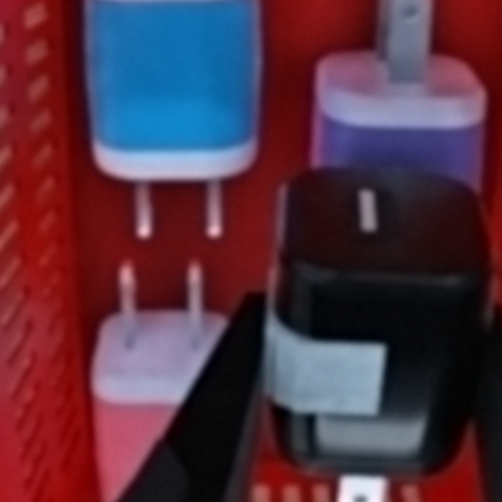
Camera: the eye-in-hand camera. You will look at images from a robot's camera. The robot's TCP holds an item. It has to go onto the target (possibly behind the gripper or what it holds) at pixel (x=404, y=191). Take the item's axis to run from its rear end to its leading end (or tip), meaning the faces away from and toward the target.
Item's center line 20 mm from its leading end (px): (375, 336)
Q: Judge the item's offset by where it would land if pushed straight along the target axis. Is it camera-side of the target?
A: No.
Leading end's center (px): (370, 264)
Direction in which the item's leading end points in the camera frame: [-0.01, -0.61, 0.79]
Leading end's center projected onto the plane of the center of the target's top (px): (366, 246)
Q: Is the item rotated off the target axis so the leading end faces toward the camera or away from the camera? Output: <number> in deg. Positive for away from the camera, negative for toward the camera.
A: -4
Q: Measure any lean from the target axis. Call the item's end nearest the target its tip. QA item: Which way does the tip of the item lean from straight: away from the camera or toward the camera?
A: The tip leans 4° toward the camera.
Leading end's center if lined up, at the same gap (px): (409, 208)
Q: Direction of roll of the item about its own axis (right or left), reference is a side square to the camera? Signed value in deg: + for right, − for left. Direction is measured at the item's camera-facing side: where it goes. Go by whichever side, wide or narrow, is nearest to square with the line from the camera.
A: +8
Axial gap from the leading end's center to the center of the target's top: 7 mm
